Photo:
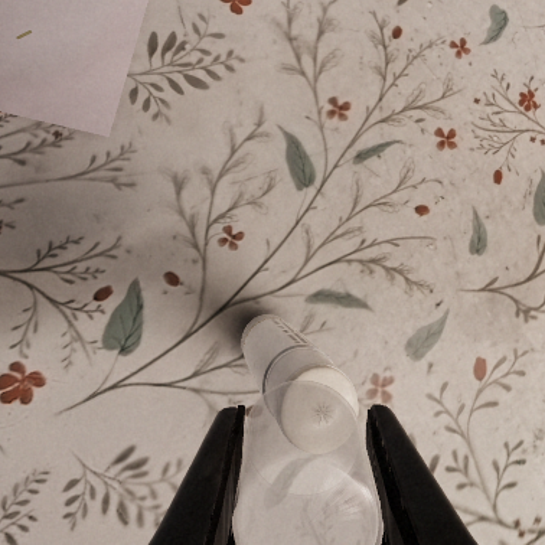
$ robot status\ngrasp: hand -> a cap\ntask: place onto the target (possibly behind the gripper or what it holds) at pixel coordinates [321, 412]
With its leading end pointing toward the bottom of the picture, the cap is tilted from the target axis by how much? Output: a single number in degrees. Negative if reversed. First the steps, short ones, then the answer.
Leading end at [302, 438]
20 mm back along its center line: [306, 505]
If it were straight, that would be at [329, 486]
The difference has a component of 18.6 px toward the bottom of the picture
At about 6.21 px/mm, that's 18.6 / 6.21 = 3.0 mm
Its back end leans asin(3.0 / 20) = 9° that way, so its leading end points toward the top of the picture
Final answer: -9

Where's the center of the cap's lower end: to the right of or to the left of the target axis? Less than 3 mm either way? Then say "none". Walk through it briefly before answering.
Leading end at [302, 438], target at [321, 412]
Gap along the axis ≈ 21.4 mm
Pushed straight on, it lands at [283, 404]
Its miss has a component of 38.3 px to the left
Scale that way ≈ 3.64 px/mm
Offset = 38.3 / 3.64 = 10.5 mm
Final answer: Left

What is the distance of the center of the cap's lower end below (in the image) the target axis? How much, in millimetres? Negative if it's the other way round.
-2.6

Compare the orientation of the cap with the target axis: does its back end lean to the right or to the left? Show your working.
Leading end at [302, 438]
20 mm back along its center line: [306, 505]
If it were straight, that would be at [329, 486]
The difference has a component of 22.7 px to the left
At about 5.51 px/mm, that's 22.7 / 5.51 = 4.1 mm
Its back end leans asin(4.1 / 20) = 12° that way, so its leading end points to the right
Final answer: Left
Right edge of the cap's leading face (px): [362, 441]
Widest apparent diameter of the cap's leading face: 119 px
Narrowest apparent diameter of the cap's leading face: 116 px
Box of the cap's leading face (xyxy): [243, 379, 362, 497]
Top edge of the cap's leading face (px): [302, 379]
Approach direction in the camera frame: [-0.17, 0.15, 0.97]
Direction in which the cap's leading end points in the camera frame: [0.04, 0.00, 1.00]
